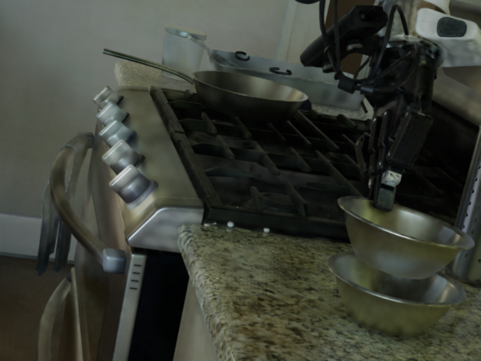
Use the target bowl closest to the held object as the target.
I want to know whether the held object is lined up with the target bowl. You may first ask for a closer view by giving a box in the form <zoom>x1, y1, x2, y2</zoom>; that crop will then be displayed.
<zoom>261, 140, 481, 360</zoom>
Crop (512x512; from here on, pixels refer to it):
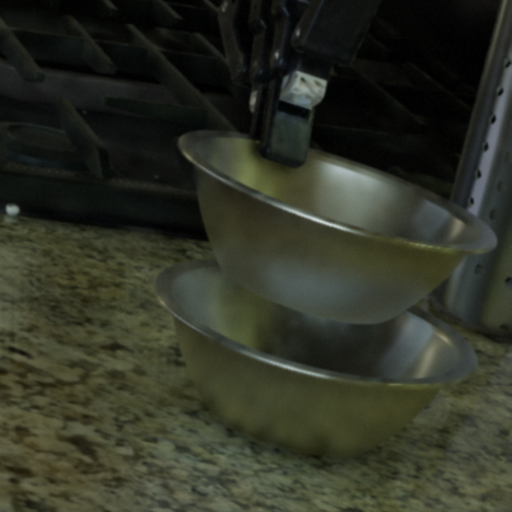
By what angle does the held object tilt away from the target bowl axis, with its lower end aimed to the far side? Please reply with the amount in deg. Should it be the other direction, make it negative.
-3
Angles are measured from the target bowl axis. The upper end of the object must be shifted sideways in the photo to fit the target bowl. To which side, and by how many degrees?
Left, 4°
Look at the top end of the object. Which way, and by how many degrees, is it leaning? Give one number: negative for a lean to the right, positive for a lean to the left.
-4°
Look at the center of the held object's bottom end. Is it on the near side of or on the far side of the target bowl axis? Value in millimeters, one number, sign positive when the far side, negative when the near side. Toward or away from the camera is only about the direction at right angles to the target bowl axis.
5
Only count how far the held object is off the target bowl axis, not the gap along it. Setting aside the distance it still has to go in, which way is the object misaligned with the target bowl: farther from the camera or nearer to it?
Farther
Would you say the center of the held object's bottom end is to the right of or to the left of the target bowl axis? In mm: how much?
Left, 8 mm
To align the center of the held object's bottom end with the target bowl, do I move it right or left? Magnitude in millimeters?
Right, 8 mm
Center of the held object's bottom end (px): [302, 292]
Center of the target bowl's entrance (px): [314, 318]
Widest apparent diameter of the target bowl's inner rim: 297 px
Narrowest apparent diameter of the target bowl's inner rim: 87 px
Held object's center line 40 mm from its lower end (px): [331, 205]
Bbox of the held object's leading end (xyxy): [219, 259, 386, 327]
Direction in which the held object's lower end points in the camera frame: [-0.27, 0.94, 0.21]
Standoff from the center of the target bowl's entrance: 8 mm
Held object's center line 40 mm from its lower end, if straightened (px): [324, 205]
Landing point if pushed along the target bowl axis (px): [298, 310]
